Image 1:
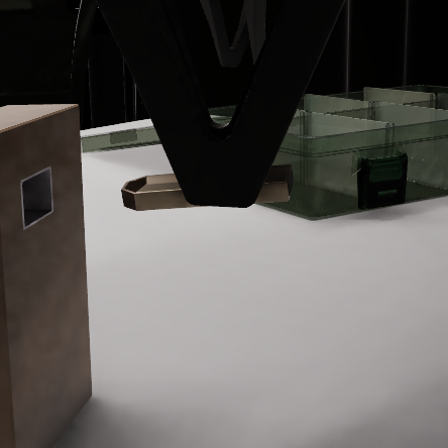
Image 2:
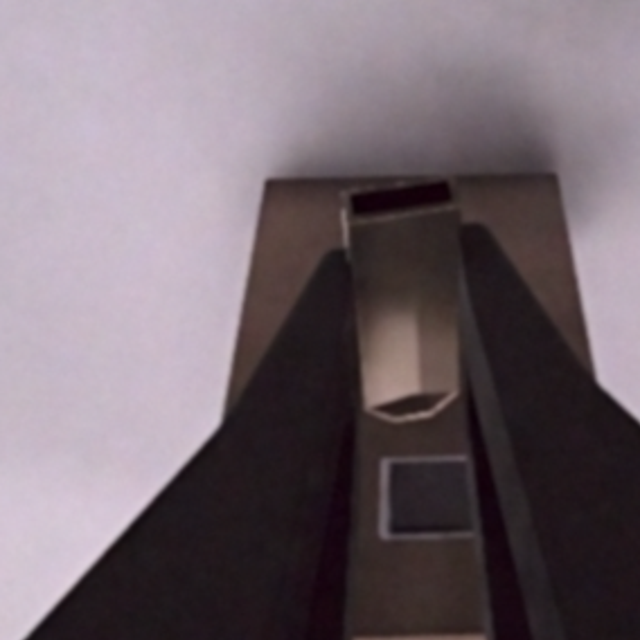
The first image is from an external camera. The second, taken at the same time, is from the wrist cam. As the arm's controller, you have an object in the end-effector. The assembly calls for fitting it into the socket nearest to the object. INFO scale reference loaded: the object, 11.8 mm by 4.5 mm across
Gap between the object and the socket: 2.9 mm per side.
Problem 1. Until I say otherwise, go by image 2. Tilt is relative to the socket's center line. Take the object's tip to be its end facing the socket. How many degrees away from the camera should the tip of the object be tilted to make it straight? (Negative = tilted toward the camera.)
-5°
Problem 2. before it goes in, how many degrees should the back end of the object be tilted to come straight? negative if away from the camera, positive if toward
-5°
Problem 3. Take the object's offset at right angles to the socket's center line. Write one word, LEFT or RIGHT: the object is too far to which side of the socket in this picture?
LEFT
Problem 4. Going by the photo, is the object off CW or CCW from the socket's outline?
It's off 9° CCW.
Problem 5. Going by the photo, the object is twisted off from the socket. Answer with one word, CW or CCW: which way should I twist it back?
CW
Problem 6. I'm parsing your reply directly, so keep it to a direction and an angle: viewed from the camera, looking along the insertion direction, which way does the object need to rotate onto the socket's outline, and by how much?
clockwise 9°
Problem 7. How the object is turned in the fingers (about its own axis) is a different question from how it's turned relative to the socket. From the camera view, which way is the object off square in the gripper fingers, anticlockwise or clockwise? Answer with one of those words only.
anticlockwise
